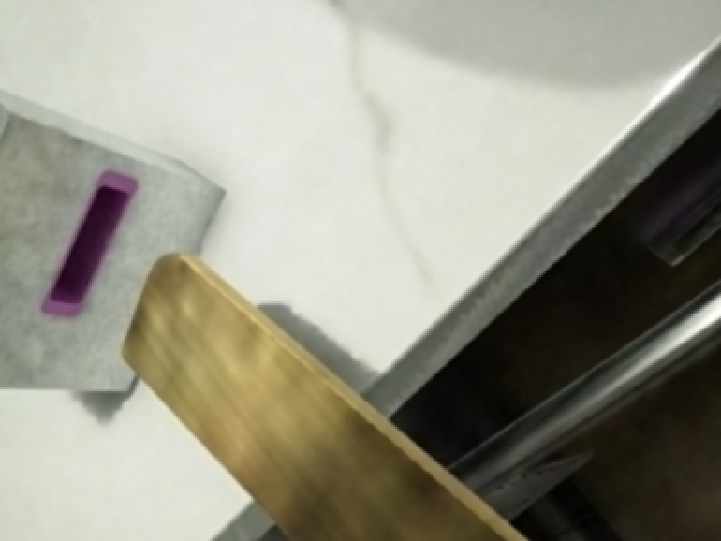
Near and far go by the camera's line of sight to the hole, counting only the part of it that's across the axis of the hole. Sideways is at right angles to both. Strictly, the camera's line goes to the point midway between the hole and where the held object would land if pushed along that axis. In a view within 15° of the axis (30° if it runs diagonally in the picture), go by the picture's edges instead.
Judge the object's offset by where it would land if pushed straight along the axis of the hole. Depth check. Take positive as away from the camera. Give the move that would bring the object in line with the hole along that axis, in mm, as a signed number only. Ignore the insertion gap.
+2.4

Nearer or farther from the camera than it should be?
nearer

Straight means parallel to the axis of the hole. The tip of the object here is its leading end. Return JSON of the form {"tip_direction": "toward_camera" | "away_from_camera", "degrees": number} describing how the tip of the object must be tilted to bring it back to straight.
{"tip_direction": "toward_camera", "degrees": 15}

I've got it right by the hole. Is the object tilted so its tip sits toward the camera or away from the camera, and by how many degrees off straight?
Tip away from the camera, 15°

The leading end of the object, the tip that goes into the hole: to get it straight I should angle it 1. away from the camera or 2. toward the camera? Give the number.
2
